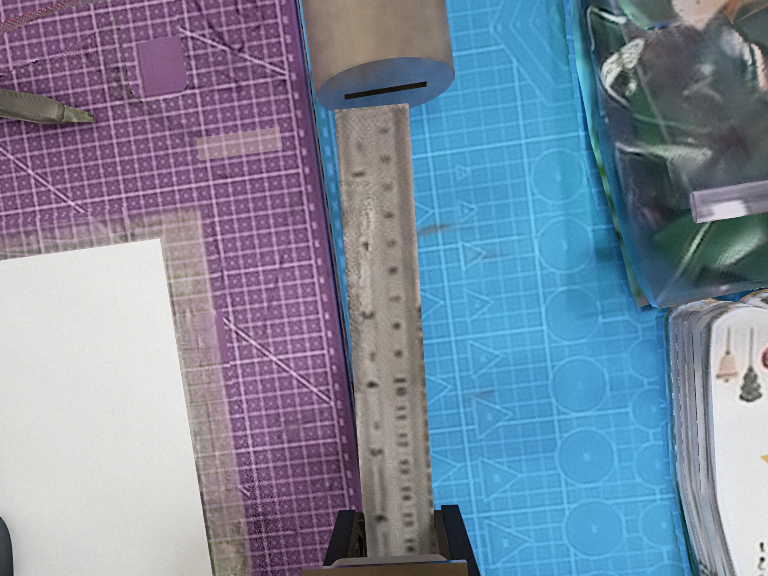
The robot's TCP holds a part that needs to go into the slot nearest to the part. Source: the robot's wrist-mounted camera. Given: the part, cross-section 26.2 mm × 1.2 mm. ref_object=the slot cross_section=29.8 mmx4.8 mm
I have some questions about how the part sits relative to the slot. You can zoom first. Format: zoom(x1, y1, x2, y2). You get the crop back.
zoom(200, 0, 520, 320)
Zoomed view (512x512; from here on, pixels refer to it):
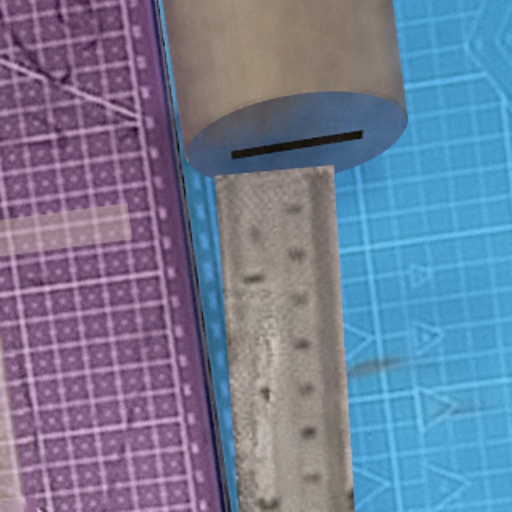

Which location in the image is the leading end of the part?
(274,171)

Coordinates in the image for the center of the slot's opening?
(296,144)

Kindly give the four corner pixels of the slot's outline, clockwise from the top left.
(228,151), (363,129), (362,138), (231,159)

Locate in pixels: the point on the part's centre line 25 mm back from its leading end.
(281,285)

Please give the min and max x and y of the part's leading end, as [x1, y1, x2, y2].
[214, 165, 333, 177]

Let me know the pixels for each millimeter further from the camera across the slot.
1.8

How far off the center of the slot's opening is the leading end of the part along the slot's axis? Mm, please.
5.6 mm

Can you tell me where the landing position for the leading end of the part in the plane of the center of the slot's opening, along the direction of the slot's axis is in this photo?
(270,145)

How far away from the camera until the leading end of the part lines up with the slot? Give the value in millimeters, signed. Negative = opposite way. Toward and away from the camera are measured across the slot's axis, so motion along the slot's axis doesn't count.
1.8

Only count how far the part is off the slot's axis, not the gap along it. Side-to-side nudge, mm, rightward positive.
5.7 mm

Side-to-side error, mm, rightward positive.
-5.7 mm

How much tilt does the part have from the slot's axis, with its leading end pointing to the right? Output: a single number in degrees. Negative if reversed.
4

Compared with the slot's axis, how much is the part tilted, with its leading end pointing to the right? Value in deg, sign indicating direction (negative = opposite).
4

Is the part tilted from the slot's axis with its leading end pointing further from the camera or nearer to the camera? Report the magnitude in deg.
0 deg
